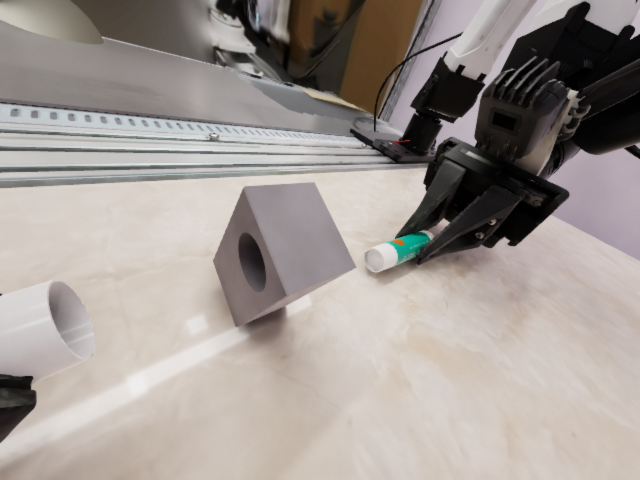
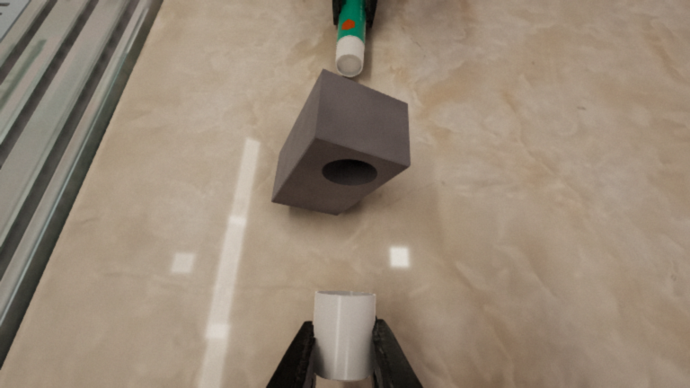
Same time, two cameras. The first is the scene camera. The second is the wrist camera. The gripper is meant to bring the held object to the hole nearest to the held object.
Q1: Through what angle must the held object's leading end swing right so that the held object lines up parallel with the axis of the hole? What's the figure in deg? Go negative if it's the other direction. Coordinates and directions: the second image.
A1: 1

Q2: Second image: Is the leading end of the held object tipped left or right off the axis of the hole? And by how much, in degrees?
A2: Left, 1°

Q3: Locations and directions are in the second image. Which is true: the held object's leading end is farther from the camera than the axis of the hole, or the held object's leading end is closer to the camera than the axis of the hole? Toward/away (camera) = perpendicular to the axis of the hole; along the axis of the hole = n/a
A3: Farther

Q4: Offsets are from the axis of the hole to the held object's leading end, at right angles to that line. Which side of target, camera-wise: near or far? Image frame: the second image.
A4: Far.

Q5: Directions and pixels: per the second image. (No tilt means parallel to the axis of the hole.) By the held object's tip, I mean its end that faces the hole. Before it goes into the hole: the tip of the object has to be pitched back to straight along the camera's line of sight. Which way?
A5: Away from the lens

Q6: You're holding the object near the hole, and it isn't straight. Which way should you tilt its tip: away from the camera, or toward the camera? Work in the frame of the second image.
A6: away
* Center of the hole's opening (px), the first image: (251, 262)
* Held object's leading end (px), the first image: (74, 318)
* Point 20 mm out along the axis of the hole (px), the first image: (184, 281)
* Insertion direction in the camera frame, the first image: [0.76, -0.20, 0.62]
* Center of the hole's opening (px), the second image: (349, 173)
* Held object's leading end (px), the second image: (345, 293)
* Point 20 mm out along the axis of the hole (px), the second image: (346, 224)
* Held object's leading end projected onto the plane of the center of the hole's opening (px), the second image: (351, 175)
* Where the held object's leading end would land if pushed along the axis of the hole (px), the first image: (251, 267)

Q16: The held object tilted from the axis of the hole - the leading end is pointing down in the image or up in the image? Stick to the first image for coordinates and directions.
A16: Up

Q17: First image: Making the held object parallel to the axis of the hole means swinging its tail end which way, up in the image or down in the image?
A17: Up
